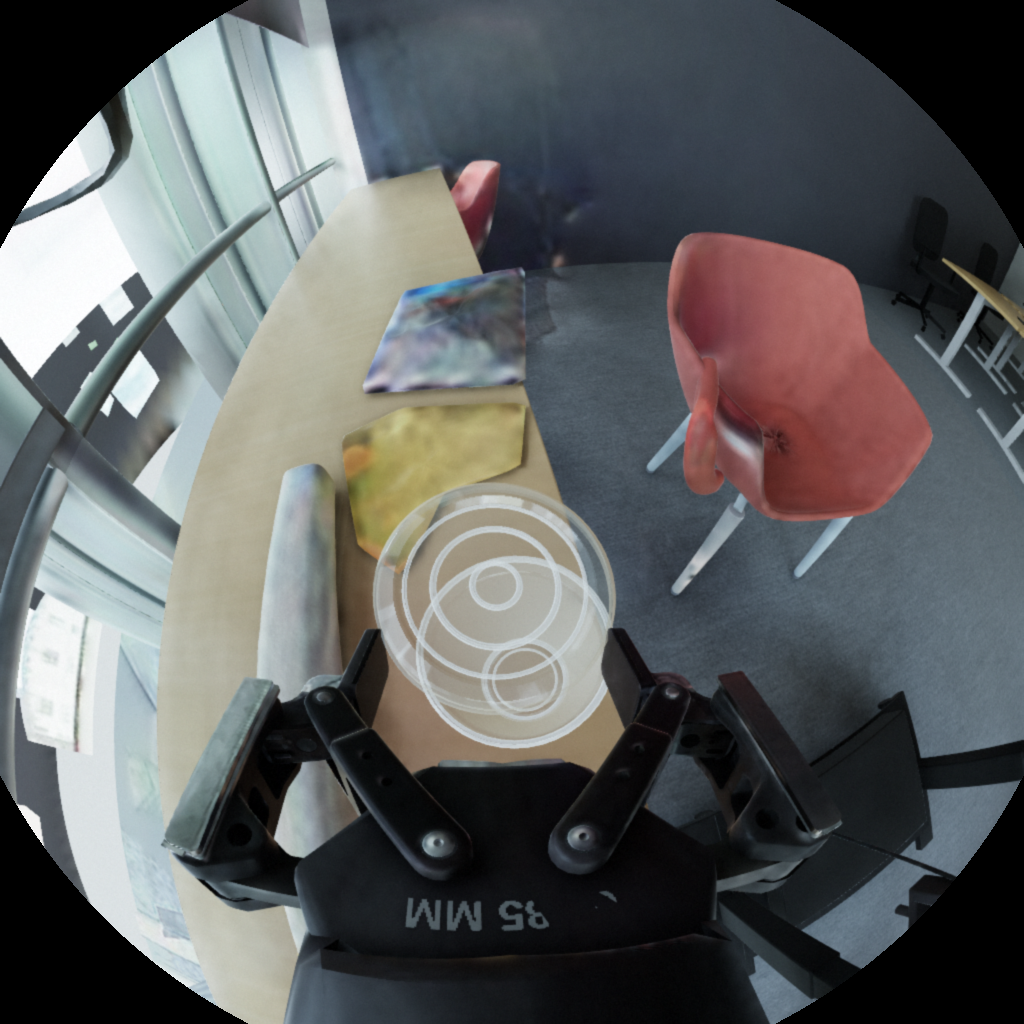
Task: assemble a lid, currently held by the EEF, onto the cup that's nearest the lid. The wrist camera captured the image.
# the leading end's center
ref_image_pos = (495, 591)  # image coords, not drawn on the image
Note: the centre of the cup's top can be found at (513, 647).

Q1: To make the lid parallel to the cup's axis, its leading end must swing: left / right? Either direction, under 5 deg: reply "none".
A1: Right

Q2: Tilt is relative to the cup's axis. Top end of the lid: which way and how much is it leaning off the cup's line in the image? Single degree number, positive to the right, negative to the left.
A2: 9°

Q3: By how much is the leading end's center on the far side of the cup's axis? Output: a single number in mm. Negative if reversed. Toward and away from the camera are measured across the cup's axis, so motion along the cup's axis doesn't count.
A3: +17.0

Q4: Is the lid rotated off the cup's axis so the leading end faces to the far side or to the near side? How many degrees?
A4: 4 deg to the far side

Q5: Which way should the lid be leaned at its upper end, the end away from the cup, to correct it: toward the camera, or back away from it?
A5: Back away from it
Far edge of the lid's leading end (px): (462, 492)
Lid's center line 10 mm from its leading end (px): (496, 583)
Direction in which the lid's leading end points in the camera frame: [-0.09, 0.50, 0.86]
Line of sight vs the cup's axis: 13 deg

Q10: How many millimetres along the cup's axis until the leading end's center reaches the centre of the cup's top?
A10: Can't tell exactly from nearly end-on: about 25 to 45 mm. A side view would settle it.
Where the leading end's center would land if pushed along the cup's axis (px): (502, 613)
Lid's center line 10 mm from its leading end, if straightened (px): (491, 582)
